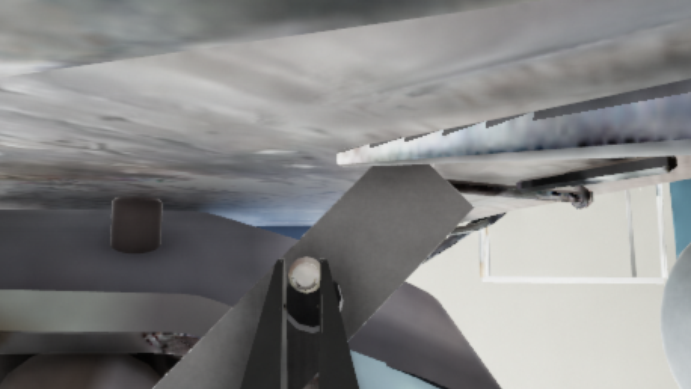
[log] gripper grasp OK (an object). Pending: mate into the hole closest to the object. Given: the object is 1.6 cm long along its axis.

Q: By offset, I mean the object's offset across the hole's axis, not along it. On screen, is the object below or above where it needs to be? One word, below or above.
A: above

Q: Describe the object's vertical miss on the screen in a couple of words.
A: Too far up

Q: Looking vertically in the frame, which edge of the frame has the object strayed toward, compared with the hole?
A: The top edge

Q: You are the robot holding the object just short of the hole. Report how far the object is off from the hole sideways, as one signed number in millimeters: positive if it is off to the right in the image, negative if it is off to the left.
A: -1 mm
